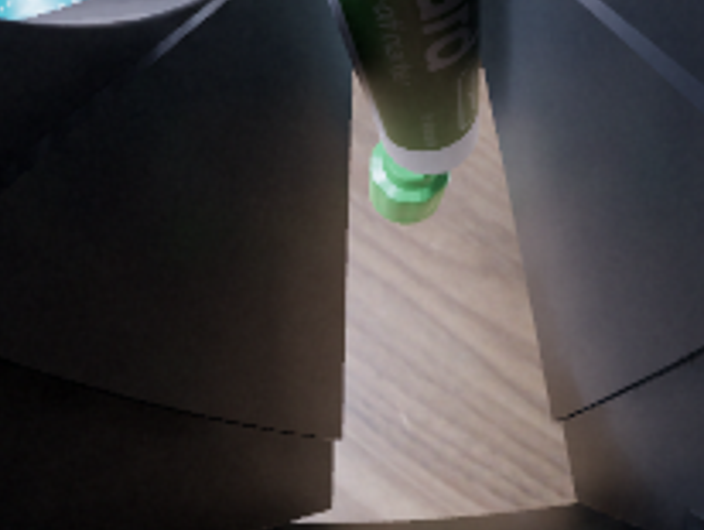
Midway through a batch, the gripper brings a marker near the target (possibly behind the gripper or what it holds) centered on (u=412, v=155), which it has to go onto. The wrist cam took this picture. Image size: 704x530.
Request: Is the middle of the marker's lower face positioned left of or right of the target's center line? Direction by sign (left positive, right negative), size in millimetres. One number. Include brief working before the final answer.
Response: Bottom at [430, 128], target at [412, 155]
Gap along the axis ≈ 20.5 mm
Pushed straight on, it lands at [422, 161]
Its miss has a component of 10.6 px right
Scale that way ≈ 5.05 px/mm
Offset = 10.6 / 5.05 = 2.1 mm
So: -2.1
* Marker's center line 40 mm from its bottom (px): [411, 24]
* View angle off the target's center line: 17 degrees
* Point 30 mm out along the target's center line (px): [422, 102]
